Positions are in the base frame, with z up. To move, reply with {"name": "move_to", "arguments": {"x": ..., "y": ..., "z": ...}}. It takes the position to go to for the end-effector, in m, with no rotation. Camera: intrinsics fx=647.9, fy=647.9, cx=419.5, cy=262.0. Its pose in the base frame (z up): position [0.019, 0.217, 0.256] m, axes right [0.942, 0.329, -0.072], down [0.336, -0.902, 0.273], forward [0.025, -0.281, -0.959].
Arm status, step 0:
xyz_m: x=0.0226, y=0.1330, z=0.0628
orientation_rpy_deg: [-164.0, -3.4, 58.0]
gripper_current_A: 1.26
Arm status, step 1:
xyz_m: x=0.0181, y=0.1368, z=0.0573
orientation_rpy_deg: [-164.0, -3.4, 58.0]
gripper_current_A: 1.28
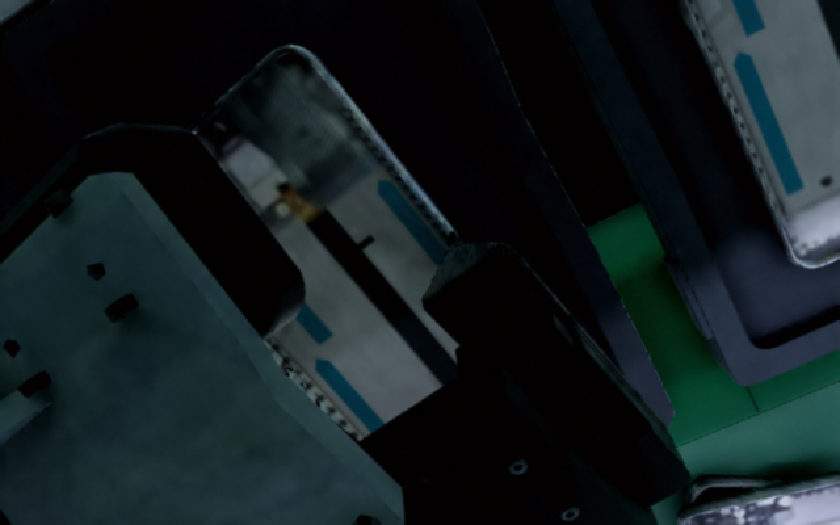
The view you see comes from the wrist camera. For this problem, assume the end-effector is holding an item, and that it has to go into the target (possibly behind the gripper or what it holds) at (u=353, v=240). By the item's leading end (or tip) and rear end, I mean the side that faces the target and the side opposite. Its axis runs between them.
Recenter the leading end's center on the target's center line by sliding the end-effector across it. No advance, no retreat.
{"name": "move_to", "arguments": {"x": -0.0021, "y": 0.1469, "z": 0.0573}}

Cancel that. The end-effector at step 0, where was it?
x=0.0226, y=0.1330, z=0.0628

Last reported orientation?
[-164.0, -3.4, 58.0]

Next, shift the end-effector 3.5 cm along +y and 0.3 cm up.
{"name": "move_to", "arguments": {"x": 0.0181, "y": 0.1718, "z": 0.0603}}
